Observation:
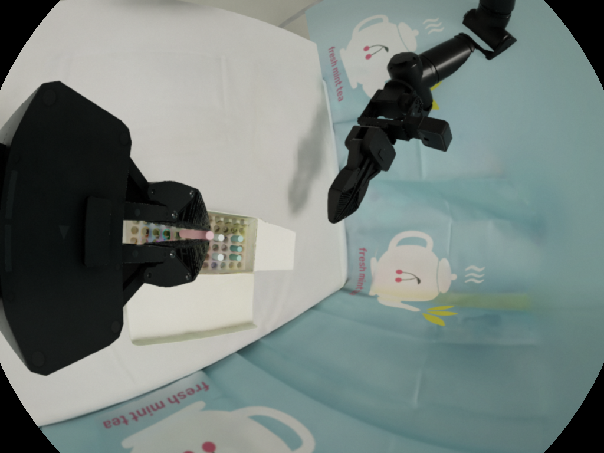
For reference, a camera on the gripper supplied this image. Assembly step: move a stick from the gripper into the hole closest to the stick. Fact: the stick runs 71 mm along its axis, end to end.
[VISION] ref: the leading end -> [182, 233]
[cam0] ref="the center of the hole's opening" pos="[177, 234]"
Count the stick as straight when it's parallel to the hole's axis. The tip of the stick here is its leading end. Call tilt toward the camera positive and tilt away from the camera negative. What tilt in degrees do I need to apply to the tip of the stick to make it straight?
-2°
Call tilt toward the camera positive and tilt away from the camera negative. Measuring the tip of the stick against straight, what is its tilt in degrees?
+2°
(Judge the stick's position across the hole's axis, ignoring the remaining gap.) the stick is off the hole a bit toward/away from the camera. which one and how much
toward, 2.5 mm
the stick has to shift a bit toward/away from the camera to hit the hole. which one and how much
away, 2.5 mm
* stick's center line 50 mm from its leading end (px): [200, 234]
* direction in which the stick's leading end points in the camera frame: [-0.76, 0.00, 0.65]
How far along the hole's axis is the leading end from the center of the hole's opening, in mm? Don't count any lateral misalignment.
Can't tell exactly at this size: about 13 to 43 mm. A closer look would help.
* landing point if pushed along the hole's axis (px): [175, 232]
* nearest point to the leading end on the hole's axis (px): [184, 235]
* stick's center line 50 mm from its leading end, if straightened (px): [198, 235]
